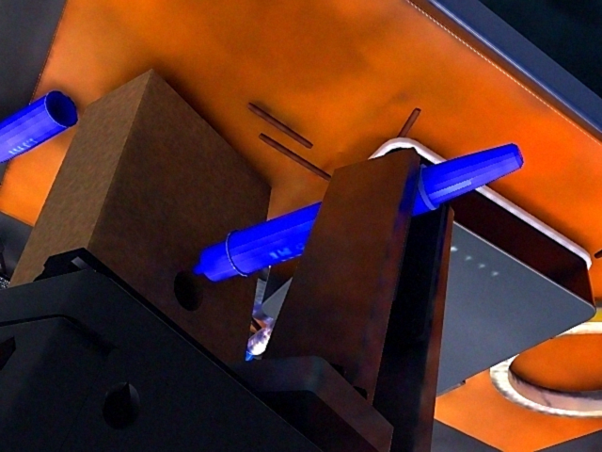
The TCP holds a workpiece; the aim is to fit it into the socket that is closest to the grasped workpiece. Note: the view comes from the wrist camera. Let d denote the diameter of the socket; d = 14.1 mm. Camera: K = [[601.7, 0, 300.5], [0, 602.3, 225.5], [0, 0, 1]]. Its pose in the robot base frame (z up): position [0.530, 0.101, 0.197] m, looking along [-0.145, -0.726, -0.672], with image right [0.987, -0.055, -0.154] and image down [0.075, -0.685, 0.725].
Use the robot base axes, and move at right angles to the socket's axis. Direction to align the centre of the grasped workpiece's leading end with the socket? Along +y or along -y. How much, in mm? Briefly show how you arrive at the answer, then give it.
Move toward the bottom of the picture ≈ 5.7 mm, along [0.37, -0.65, 0.67]
Move to the far side ≈ -3.0 mm, along [0.33, -0.58, -0.74]
y: 5.7 × -0.65 + -3.0 × -0.58 = -2.0 mm
=> -y, 2.0 mm
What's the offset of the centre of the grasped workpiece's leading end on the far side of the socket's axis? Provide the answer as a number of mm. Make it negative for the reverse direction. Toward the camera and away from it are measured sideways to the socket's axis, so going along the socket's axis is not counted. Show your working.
Leading end at (193, 270), socket at (189, 290)
Gap along the axis ≈ 2.0 mm
Pushed straight in, it lands at (189, 272)
Its miss has a component of 5.8 px to the far side
Scale that way ≈ 1.97 px/mm
Offset = 5.8 / 1.97 = 2.9 mm
=> 2.9
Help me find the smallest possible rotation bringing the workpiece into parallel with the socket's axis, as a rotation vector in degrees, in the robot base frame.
[1, -1, 0]
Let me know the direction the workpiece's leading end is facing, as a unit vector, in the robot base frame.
[-0.87, -0.50, 0.03]
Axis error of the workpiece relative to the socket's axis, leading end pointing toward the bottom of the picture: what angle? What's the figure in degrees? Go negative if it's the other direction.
1
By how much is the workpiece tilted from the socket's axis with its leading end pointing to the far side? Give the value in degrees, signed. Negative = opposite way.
-1
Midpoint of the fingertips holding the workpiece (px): (393, 193)
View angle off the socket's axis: 49°
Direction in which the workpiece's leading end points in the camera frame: [-0.83, 0.30, 0.47]
